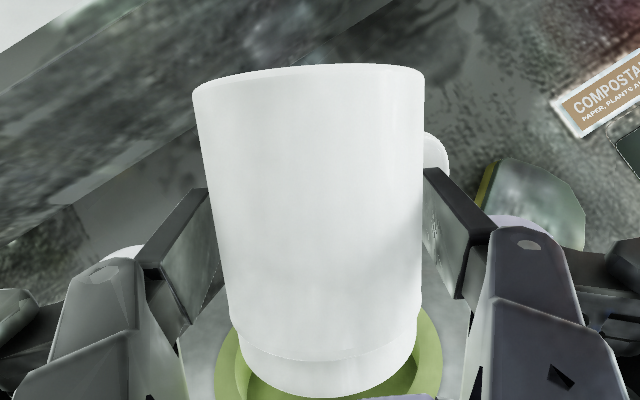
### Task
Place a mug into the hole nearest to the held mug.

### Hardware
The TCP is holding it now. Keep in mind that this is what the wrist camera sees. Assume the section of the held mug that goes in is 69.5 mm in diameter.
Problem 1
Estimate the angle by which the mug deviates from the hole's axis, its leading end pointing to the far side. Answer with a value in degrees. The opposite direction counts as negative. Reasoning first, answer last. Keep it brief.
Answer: Leading end at (327, 322)
50 mm back along its center line: (317, 199)
If it were straight, that would be at (307, 205)
The difference has a component of 4.6 px to the far side
At about 1.0 px/mm, that's 4.6 / 1.0 = 4.6 mm
Its rear end leans asin(4.6 / 50) = 5° that way, so its leading end points to the near side
=> -5
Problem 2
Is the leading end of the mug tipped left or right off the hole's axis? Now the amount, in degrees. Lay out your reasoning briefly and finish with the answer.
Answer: Leading end at (327, 322)
50 mm back along its center line: (317, 199)
If it were straight, that would be at (307, 205)
The difference has a component of 11.2 px right
At about 2.93 px/mm, that's 11.2 / 2.93 = 3.8 mm
Its rear end leans asin(3.8 / 50) = 4° that way, so its leading end points left
=> 4° left
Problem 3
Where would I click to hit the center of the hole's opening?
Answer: (325, 337)
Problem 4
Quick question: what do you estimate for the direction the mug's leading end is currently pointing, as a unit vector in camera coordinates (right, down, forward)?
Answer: [0.07, 0.97, 0.25]
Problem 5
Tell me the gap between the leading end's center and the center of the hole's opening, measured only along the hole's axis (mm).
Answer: 6.5
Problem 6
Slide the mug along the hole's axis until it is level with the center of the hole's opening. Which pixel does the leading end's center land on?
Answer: (329, 335)
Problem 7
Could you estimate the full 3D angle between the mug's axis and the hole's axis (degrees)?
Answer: 7
